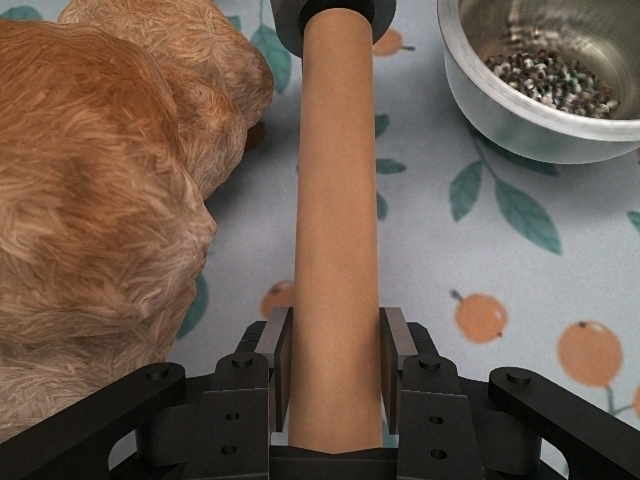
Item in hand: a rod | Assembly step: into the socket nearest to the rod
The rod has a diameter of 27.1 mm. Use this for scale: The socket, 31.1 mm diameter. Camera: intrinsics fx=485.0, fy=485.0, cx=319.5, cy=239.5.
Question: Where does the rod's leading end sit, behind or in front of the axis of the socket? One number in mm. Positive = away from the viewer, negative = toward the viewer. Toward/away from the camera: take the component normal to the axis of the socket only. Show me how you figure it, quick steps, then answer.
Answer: Leading end at (338, 33), socket at (336, 19)
Gap along the axis ≈ 4.6 mm
Pushed straight in, it lands at (335, 24)
Its miss has a component of 5.0 px away from the viewer
Scale that way ≈ 1.9 px/mm
Offset = 5.0 / 1.9 = 2.6 mm
So: 2.6
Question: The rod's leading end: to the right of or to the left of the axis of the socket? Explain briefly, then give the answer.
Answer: Leading end at (338, 33), socket at (336, 19)
Gap along the axis ≈ 4.6 mm
Pushed straight in, it lands at (335, 24)
Its miss has a component of 2.0 px to the left
Scale that way ≈ 2.53 px/mm
Offset = 2.0 / 2.53 = 0.8 mm
So: left
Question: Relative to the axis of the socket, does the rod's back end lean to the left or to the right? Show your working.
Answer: Leading end at (338, 33)
50 mm back along its center line: (337, 141)
If it were straight, that would be at (365, 138)
The difference has a component of 27.6 px to the left
At about 2.78 px/mm, that's 27.6 / 2.78 = 9.9 mm
Its back end leans asin(9.9 / 50) = 11° that way, so its leading end points to the right
So: left
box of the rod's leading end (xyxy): [304, 5, 372, 57]
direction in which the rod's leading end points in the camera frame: [0.02, -0.93, 0.36]
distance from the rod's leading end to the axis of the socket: 2.7 mm
